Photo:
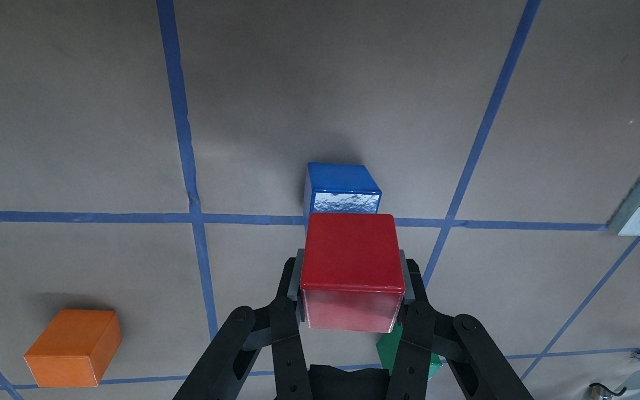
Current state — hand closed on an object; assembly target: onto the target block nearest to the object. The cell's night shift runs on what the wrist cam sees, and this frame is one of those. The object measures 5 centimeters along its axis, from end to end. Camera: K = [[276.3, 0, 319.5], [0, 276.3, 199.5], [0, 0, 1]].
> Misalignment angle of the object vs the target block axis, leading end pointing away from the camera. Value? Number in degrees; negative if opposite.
-10
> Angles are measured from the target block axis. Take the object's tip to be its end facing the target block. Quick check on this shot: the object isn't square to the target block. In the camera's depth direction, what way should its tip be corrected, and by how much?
Away from the camera, 10°
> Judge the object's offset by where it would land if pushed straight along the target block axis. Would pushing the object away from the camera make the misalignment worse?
No
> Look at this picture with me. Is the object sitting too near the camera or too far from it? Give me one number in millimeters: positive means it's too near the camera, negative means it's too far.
+1.9 mm
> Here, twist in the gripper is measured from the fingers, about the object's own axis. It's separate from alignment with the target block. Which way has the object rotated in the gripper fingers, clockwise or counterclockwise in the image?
Clockwise
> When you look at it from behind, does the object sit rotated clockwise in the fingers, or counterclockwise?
clockwise
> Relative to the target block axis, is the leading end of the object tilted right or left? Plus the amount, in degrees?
right, 14 degrees
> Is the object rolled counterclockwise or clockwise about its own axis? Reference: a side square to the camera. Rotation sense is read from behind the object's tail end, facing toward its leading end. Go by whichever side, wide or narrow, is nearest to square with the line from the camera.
clockwise
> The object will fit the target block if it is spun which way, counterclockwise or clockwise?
clockwise
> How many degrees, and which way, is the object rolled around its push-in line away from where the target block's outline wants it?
9° counterclockwise.
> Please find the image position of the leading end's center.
(349, 237)
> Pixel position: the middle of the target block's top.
(343, 220)
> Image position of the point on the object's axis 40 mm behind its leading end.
(350, 295)
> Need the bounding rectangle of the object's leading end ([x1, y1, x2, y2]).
[309, 210, 393, 260]
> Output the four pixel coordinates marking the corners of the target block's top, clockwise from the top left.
(312, 189), (383, 192), (369, 247), (306, 247)
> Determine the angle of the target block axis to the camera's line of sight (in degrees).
36 degrees
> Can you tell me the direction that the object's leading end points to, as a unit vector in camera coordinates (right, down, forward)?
[0.07, -0.68, 0.73]
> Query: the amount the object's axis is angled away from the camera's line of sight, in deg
51 degrees
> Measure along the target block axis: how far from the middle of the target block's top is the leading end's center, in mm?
22.3 mm
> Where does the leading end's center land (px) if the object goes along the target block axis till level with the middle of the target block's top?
(343, 218)
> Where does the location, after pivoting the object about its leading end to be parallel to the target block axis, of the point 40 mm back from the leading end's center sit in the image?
(365, 284)
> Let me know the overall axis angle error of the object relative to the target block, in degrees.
17 degrees
